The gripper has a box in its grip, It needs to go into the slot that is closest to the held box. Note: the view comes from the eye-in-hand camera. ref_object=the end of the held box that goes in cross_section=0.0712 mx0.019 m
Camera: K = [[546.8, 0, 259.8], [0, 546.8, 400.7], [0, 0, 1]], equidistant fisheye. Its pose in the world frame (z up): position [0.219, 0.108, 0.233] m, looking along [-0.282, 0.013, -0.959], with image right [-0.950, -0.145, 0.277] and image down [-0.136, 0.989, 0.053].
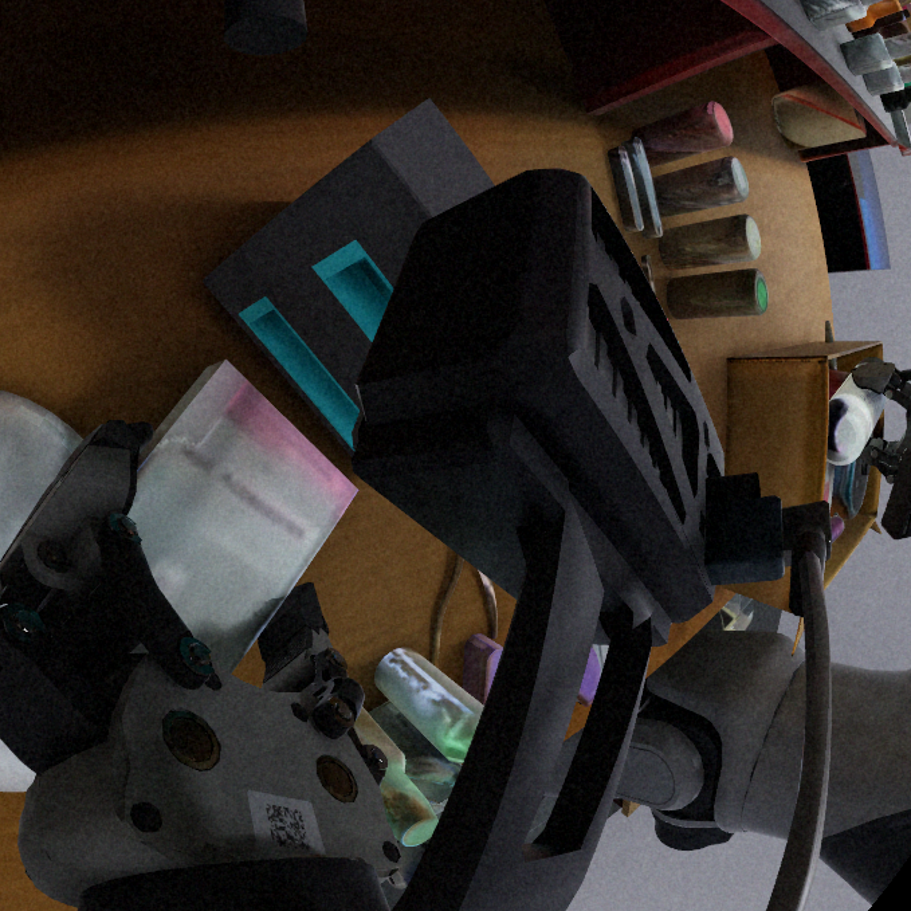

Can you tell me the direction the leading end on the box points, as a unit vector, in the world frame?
[-0.55, -0.81, -0.21]
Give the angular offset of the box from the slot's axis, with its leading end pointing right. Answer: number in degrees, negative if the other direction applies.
-3.2
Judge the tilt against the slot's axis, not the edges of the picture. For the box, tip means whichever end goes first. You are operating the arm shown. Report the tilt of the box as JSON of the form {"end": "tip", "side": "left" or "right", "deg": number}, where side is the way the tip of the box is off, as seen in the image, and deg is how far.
{"end": "tip", "side": "left", "deg": 3.2}
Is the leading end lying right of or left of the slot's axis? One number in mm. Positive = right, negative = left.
0
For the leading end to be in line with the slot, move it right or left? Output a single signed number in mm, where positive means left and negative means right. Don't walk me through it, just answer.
0
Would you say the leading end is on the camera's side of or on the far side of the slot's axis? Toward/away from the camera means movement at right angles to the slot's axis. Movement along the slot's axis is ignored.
far side
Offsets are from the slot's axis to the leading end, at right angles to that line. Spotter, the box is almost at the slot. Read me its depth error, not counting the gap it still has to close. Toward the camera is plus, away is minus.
-2 mm
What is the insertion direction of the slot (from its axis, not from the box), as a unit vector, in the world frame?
[-0.61, -0.74, -0.28]
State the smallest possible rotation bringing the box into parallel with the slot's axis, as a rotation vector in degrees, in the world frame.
[4, -2, -5]
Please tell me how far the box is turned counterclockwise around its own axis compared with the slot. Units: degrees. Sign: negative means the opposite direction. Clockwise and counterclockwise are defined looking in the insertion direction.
-0.5
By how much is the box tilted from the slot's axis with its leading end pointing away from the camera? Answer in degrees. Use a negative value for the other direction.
-5.8
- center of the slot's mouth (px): [320, 387]
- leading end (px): [284, 429]
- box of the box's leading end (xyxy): [207, 359, 358, 489]
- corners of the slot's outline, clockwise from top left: [248, 323], [273, 309], [389, 451], [359, 454]
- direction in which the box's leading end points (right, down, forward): [0.59, -0.73, 0.35]
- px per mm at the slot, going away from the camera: 1.3
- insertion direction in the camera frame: [0.61, -0.66, 0.43]
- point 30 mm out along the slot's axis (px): [274, 441]
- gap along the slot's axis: 23 mm
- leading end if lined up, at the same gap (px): [285, 428]
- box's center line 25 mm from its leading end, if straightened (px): [242, 478]
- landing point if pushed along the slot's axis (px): [318, 389]
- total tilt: 6.6 degrees
